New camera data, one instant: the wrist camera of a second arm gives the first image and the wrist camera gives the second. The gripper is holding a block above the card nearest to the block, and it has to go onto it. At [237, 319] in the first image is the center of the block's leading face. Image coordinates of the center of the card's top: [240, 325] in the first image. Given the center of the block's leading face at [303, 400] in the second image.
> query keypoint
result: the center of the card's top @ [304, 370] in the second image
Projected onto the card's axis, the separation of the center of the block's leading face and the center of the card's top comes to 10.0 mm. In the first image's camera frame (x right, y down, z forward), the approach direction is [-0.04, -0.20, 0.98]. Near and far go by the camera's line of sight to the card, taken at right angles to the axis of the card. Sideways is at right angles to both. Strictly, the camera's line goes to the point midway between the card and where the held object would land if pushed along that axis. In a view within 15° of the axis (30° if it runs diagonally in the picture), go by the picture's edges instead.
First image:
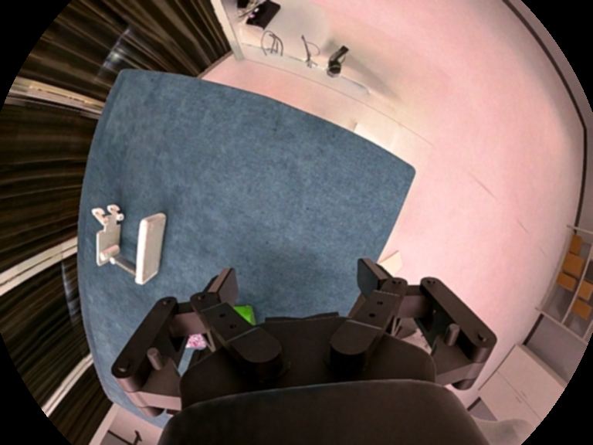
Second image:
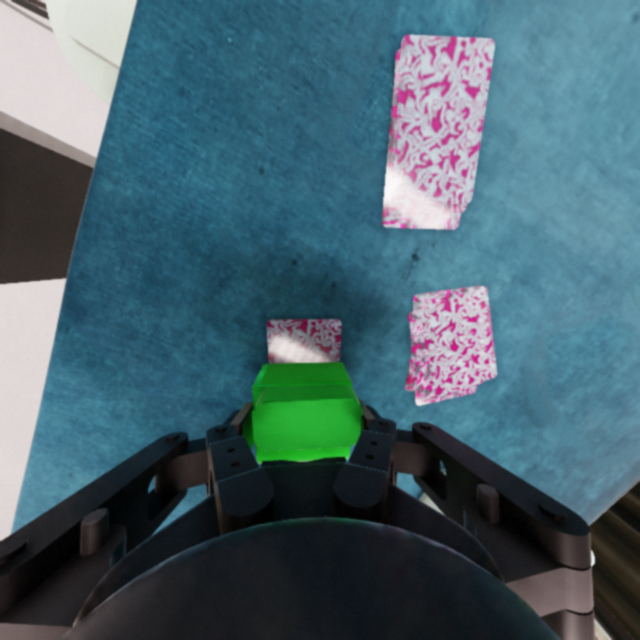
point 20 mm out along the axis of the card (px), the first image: [238, 332]
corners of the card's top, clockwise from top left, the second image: [266, 319], [342, 318], [337, 414], [271, 417]
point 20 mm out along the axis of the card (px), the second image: [305, 384]
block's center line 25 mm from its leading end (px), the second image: [303, 419]
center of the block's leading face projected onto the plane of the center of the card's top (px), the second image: [303, 392]
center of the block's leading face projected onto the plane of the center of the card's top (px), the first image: [239, 316]

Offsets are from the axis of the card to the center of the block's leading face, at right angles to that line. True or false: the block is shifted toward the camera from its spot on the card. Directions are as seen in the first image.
True

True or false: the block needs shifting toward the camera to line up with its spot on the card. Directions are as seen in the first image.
False

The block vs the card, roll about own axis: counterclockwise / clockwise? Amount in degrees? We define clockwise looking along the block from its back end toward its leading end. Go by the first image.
1° counterclockwise

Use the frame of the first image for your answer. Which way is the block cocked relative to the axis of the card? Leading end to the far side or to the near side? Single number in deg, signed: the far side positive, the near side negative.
-5

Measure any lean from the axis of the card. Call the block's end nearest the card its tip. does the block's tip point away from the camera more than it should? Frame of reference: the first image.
no

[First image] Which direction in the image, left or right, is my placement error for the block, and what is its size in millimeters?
Left, 7.4 mm

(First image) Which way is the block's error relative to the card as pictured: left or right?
Left

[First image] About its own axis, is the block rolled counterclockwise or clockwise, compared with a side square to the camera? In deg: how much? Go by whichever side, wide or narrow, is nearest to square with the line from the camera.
21° counterclockwise

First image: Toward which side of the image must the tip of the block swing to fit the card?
Right

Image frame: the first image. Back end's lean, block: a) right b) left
a

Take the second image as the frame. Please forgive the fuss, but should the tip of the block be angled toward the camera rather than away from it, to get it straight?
Yes

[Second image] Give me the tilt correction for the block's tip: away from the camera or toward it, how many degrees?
Toward the camera, 6°

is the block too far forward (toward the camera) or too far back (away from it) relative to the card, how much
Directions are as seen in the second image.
too far back, 20.4 mm
